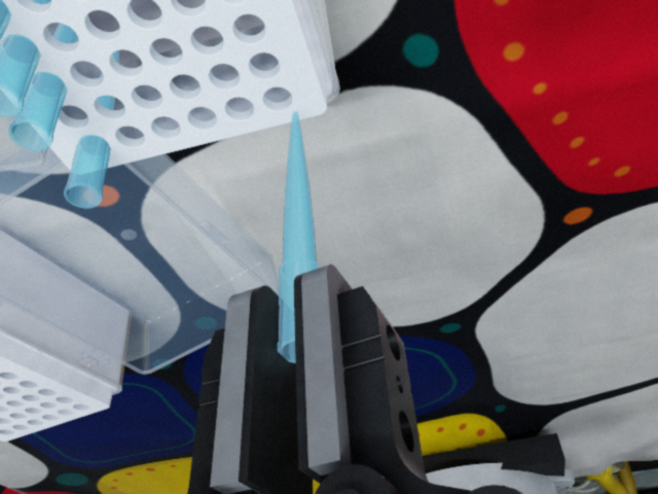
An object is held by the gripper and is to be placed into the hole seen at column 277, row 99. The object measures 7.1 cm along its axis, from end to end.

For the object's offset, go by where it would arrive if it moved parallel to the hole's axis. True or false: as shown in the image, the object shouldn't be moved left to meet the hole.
False

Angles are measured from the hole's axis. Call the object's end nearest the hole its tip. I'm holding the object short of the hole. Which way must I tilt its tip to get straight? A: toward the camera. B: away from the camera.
A

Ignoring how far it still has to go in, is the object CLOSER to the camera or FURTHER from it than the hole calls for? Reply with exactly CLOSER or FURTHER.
FURTHER

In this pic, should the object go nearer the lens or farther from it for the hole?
Nearer

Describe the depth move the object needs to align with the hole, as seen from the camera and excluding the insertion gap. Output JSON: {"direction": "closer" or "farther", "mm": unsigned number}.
{"direction": "closer", "mm": 2}
